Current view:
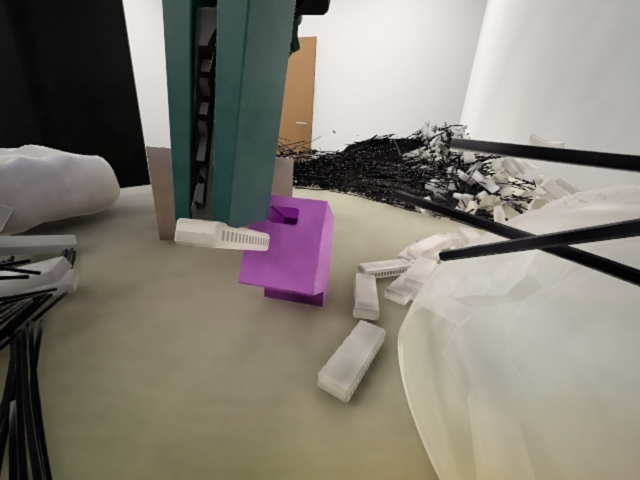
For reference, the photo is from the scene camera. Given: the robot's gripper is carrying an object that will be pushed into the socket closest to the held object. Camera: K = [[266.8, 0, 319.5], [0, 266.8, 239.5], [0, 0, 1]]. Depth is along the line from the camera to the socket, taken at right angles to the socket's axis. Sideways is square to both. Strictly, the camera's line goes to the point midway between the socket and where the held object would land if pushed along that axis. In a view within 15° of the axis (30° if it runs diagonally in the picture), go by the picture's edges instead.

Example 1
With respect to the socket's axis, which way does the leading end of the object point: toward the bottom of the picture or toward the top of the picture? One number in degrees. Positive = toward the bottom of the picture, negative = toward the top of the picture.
-4
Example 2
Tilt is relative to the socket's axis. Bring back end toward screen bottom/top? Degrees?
Toward screen top, 4°
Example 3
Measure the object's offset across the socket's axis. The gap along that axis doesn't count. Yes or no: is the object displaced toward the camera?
No
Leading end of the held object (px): [254, 241]
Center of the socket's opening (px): [283, 215]
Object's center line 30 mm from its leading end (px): [201, 233]
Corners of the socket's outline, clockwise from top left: [270, 205], [299, 208], [296, 225], [267, 221]
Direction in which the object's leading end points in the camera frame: [0.15, 0.06, 0.99]
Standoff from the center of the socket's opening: 8 mm
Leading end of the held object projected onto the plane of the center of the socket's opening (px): [263, 244]
